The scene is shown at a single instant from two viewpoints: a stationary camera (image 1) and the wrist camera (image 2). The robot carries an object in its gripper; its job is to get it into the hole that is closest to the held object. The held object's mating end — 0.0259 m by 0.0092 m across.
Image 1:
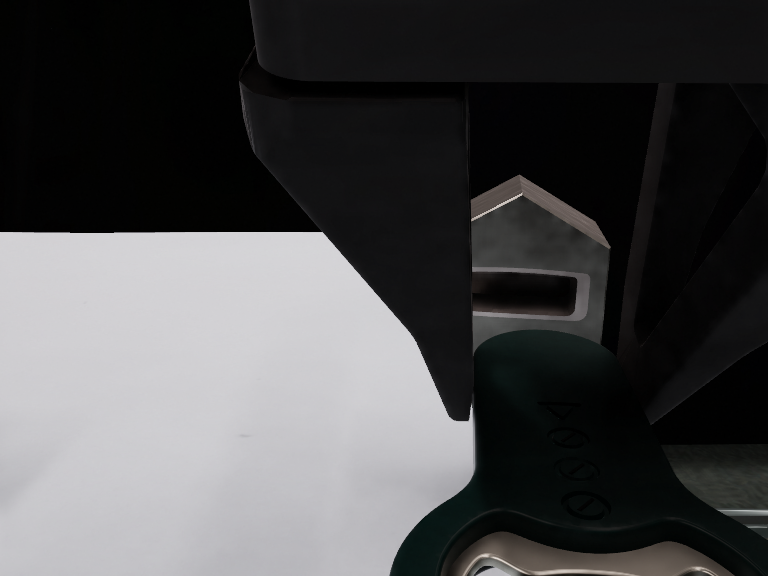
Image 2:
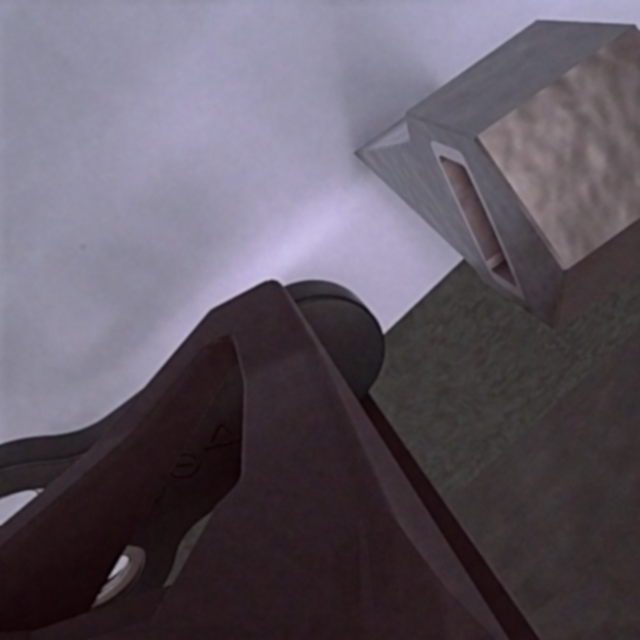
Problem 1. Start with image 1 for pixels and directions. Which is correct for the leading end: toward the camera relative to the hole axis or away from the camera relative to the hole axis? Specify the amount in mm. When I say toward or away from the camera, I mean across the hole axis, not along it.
away, 5 mm
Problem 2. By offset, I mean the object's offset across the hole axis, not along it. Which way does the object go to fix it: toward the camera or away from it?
Toward the camera, 5 mm.
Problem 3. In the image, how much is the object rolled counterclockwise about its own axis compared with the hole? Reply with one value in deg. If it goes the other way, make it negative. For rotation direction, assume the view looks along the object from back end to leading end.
0.5
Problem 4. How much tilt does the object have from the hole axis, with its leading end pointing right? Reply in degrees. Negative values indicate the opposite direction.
-1.9
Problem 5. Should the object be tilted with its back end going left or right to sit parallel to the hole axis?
left
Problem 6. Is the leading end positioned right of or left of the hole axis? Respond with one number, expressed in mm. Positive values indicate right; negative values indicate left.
3
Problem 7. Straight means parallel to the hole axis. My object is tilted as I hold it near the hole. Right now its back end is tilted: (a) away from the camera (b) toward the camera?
a
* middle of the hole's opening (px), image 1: (516, 293)
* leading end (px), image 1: (538, 348)
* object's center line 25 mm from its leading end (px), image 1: (551, 409)
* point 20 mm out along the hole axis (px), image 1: (518, 322)
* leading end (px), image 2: (369, 309)
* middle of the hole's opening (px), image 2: (479, 223)
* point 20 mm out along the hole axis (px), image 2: (384, 290)
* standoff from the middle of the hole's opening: 24 mm
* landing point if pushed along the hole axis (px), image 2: (475, 234)
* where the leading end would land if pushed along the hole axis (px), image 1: (533, 310)
